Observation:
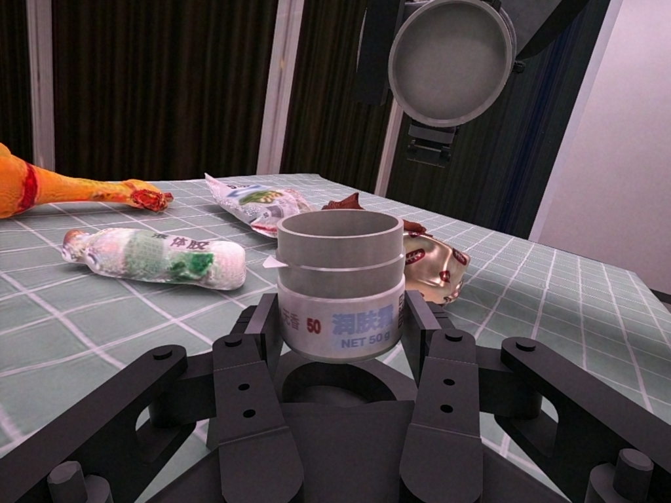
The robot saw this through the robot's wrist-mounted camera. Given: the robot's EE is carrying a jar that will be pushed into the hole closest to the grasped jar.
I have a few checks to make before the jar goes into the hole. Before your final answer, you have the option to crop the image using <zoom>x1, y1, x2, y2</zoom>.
<zoom>160, 120, 490, 450</zoom>
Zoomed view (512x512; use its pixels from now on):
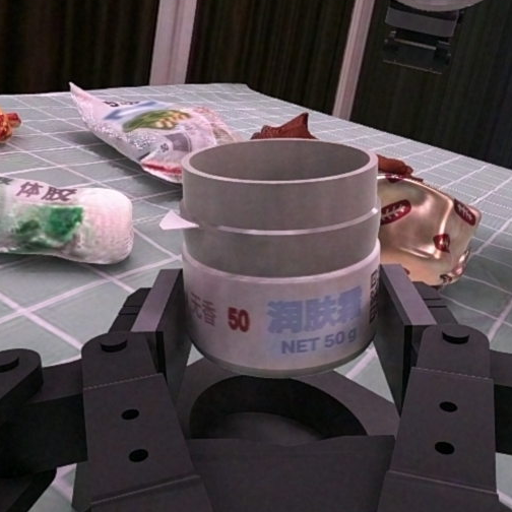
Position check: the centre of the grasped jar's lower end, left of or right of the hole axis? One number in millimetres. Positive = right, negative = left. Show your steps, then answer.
Lower end at (281, 330), hole at (281, 430)
Gap along the axis ≈ 29.6 mm
Pushed straight in, it lands at (259, 424)
Its miss has a component of 23.0 px left
Scale that way ≈ 3.67 px/mm
Offset = 23.0 / 3.67 = 6.3 mm
Final answer: -6.3
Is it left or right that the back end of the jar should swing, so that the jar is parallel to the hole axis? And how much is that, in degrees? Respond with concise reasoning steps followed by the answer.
Lower end at (281, 330)
30 mm back along its center line: (280, 221)
If it were straight, that would be at (307, 224)
The difference has a component of 27.0 px left
At about 4.11 px/mm, that's 27.0 / 4.11 = 6.6 mm
Its back end leans asin(6.6 / 30) = 13° that way, so its lower end points right
Final answer: right, 13°
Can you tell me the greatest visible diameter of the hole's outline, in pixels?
189 px
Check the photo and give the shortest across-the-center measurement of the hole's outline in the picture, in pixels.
123 px
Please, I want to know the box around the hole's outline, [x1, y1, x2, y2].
[189, 374, 372, 505]
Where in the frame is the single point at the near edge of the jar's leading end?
(267, 383)
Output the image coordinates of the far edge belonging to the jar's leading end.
(292, 291)
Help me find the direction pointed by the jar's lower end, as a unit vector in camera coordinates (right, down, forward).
[0.02, 0.95, 0.30]
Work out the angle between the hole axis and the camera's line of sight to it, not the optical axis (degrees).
52°
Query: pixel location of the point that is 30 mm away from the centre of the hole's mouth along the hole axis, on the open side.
(305, 335)
